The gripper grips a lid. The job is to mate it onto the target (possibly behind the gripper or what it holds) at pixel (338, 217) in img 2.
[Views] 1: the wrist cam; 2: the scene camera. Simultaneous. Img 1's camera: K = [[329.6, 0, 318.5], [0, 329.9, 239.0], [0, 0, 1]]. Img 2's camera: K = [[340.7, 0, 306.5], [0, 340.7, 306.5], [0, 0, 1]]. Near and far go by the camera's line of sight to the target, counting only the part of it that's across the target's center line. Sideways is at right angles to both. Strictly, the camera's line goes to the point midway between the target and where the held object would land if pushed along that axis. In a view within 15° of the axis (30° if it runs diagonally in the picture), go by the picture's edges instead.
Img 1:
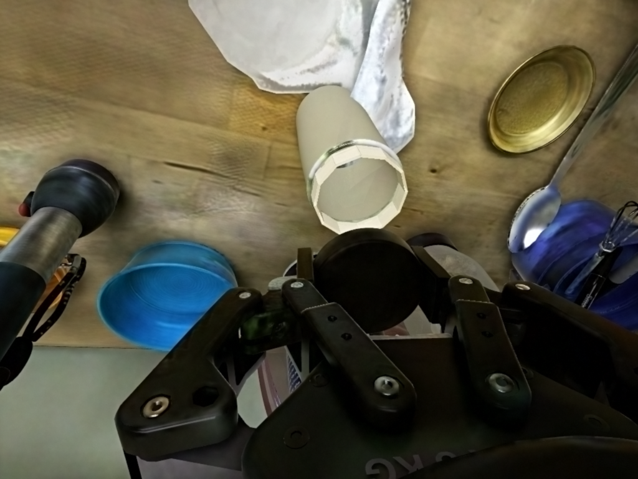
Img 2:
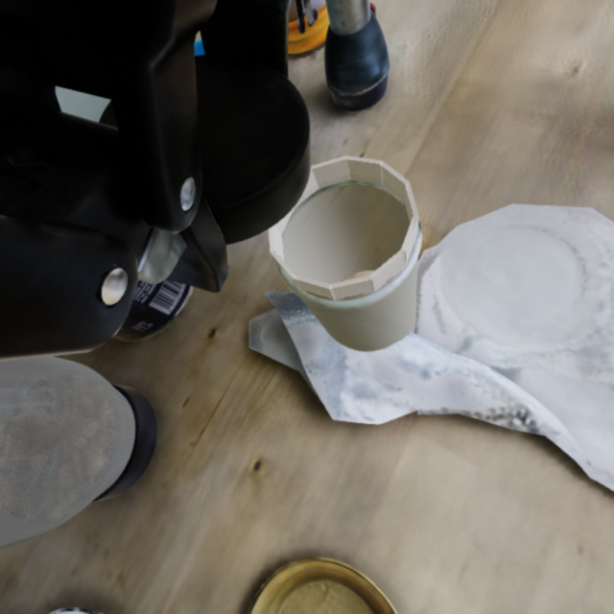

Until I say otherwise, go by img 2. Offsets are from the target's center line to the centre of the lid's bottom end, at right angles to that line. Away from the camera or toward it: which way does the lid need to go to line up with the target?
toward
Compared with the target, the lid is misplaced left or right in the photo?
Left
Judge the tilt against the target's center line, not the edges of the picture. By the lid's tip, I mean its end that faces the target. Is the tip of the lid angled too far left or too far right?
Too far left
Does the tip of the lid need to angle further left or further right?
Further right
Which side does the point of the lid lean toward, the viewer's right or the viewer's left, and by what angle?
The viewer's left, 13°
